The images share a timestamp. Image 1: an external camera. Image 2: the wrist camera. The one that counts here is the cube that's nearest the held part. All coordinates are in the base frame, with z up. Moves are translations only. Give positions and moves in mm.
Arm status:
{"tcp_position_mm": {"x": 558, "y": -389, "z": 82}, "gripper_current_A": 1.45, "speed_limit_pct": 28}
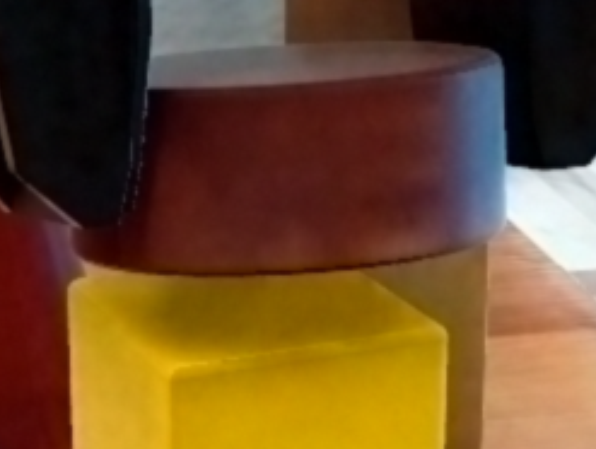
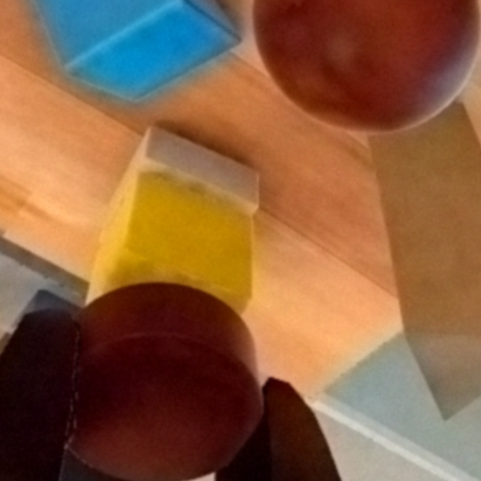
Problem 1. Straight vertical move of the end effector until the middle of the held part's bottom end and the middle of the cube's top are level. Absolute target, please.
{"x": 558, "y": -389, "z": 75}
